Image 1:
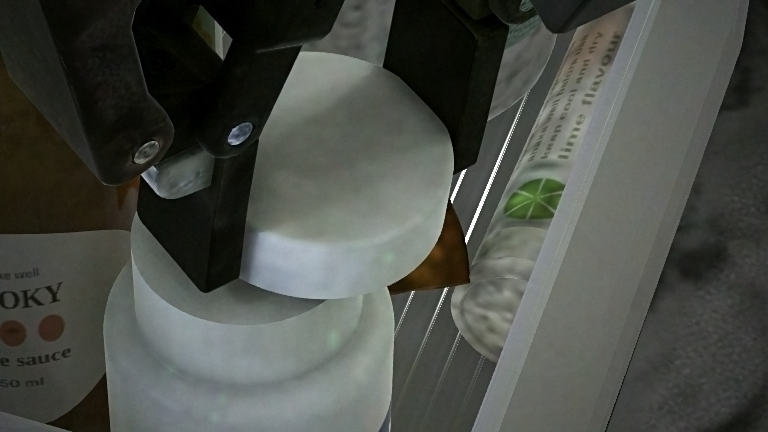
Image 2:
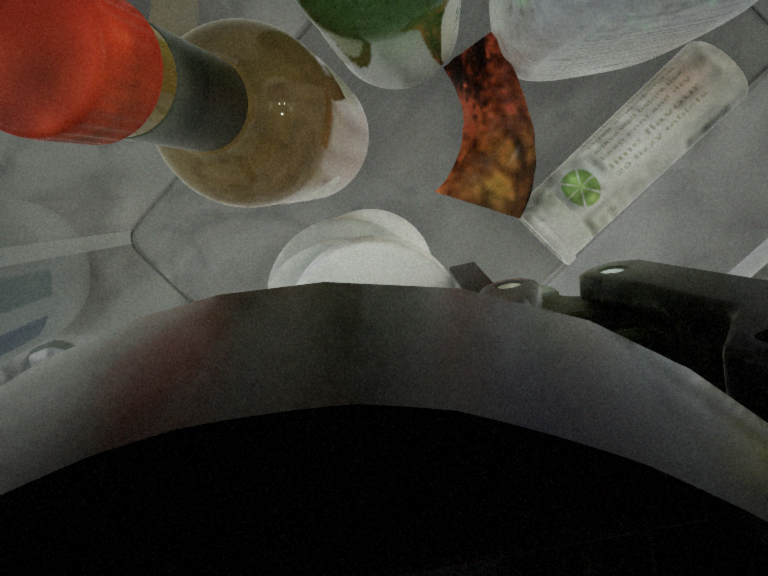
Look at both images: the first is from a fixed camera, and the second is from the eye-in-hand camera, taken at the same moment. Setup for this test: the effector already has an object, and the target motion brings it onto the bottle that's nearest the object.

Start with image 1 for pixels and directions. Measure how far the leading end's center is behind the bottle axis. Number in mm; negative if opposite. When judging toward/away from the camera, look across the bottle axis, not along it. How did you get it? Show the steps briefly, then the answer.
Image 1: leading end at (311, 197), bottle at (246, 233)
Image 2: leading end at (375, 320), bottle at (333, 316)
Let g be the gap along the axis, d the offset away from image 1's camera, and s the offset to the right in image 1
s ≈ 11.3 mm
In image 1 it looks 6.0 mm out along the axis: 0.65 g + 0.76 d - 0.01 s = 6.0
In image 2 it looks -6.5 mm out along the axis: 0.27 g - 0.92 d - 0.28 s = -6.5
Solving: g = 3.8 mm, d = 4.8 mm
Answer: 4.8

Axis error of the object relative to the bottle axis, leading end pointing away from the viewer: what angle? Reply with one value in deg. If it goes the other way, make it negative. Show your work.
If it were straight, the object would be seen about 41° from end-on
It's seen about 43° from end-on
Its tail end leans 43 - 41 = 2° away from the viewer, so its leading end points toward the viewer
Answer: -2

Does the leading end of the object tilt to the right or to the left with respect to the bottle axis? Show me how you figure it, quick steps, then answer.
Leading end at (311, 197)
10 mm back along its center line: (317, 159)
If it were straight, that would be at (311, 159)
The difference has a component of 5.9 px to the right
At about 5.82 px/mm, that's 5.9 / 5.82 = 1.0 mm
Its tail end leans asin(1.0 / 10) = 6° that way, so its leading end points to the left
Answer: left
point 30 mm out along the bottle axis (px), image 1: (243, 117)
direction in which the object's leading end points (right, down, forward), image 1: [-0.12, 0.67, 0.74]
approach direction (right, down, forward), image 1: [-0.02, 0.65, 0.76]
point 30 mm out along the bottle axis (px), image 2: (310, 343)
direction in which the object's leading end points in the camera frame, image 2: [0.00, -0.19, 0.98]
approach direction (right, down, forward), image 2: [0.10, -0.16, 0.98]
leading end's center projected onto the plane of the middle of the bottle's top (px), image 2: (377, 317)
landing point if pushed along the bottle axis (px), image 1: (311, 212)
